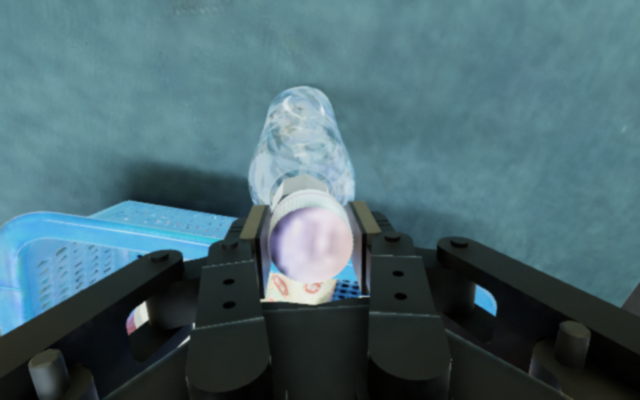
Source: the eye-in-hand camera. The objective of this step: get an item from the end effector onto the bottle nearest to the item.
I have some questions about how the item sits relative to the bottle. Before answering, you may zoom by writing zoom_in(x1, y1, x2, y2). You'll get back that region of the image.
zoom_in(240, 160, 390, 310)
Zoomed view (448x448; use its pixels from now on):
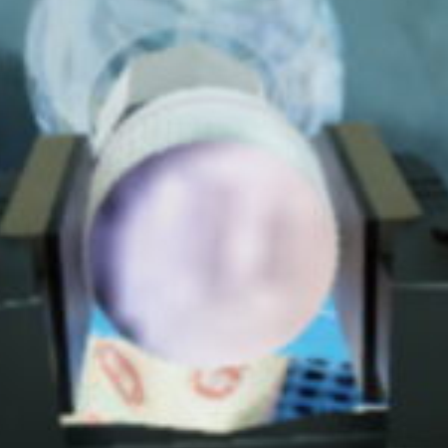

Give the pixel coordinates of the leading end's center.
(208, 198)

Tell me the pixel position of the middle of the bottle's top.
(187, 174)

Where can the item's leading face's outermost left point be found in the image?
(91, 202)

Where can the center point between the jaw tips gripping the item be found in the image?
(208, 211)

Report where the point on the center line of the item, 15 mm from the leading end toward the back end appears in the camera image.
(210, 242)

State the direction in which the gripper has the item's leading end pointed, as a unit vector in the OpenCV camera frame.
[-0.05, -0.30, 0.95]

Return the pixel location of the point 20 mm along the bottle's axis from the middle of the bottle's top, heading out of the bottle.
(188, 253)

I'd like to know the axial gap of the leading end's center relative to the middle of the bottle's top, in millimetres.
3.7

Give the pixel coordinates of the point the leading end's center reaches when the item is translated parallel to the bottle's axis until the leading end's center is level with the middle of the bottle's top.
(207, 185)

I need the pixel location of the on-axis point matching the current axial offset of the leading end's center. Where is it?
(187, 188)

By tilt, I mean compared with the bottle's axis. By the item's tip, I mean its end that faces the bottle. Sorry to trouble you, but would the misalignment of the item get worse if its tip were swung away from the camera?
Yes

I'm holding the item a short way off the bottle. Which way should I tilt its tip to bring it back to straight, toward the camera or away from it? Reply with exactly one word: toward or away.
toward

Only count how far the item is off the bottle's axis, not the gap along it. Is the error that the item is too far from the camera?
Yes

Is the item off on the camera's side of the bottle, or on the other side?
the other side

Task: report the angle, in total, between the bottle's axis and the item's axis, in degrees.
9
